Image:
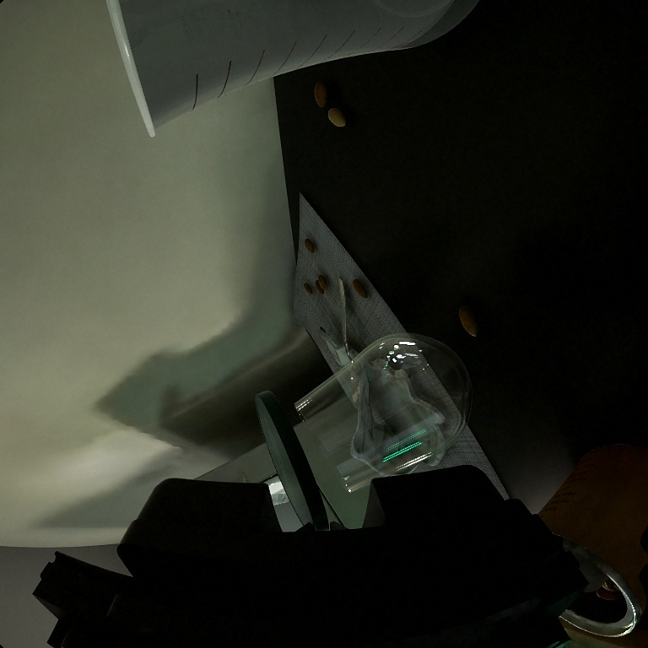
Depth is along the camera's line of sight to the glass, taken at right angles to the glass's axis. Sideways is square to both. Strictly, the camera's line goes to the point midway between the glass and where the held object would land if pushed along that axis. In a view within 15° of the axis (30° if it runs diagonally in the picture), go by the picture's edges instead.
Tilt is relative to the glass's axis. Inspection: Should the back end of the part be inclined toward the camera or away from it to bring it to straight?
The back end should be inclined 11° away from the camera.

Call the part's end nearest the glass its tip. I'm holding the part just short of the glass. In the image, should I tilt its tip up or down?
Up

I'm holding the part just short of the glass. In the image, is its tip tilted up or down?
Down

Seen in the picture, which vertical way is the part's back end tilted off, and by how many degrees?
Up, 9°
